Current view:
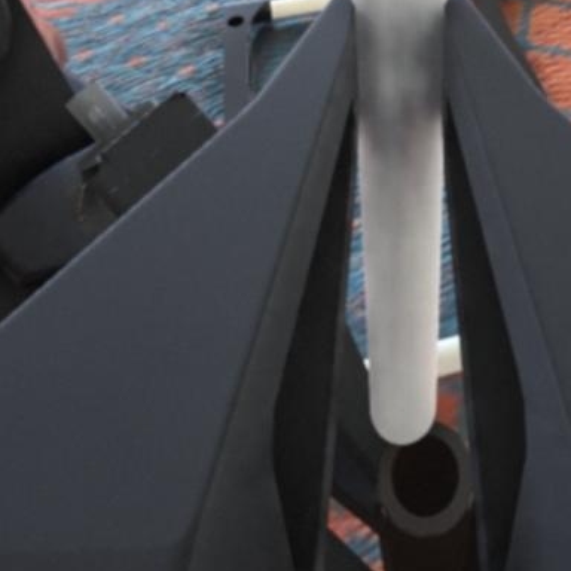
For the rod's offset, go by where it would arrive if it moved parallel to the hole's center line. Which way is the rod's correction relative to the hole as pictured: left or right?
Right
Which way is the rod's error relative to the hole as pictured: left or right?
Left
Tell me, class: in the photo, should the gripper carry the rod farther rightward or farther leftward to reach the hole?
It should carry it farther rightward.
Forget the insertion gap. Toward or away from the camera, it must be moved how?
Toward the camera
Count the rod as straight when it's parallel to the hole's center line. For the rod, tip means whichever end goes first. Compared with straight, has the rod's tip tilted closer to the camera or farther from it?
Closer to the camera.
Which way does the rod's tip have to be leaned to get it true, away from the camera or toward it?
Away
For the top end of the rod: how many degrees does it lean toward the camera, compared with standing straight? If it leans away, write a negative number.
-1.6°
